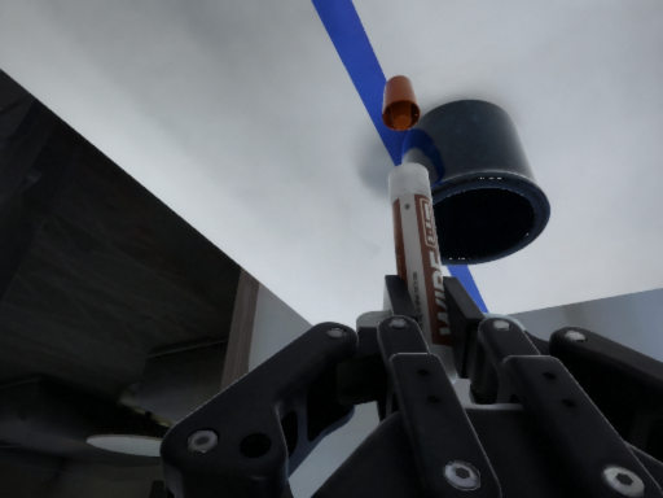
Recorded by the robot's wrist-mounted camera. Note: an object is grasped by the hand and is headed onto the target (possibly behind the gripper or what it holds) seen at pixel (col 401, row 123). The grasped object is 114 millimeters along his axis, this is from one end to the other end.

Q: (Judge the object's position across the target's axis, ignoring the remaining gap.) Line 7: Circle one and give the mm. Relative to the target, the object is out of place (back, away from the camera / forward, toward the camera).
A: Back, away from the camera, 4.8 mm
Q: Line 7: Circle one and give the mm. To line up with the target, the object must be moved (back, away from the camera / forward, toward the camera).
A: Forward, toward the camera, 4.8 mm
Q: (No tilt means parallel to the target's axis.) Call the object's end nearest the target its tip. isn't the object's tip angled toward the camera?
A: yes
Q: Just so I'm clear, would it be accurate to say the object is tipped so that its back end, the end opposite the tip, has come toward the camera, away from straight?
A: No
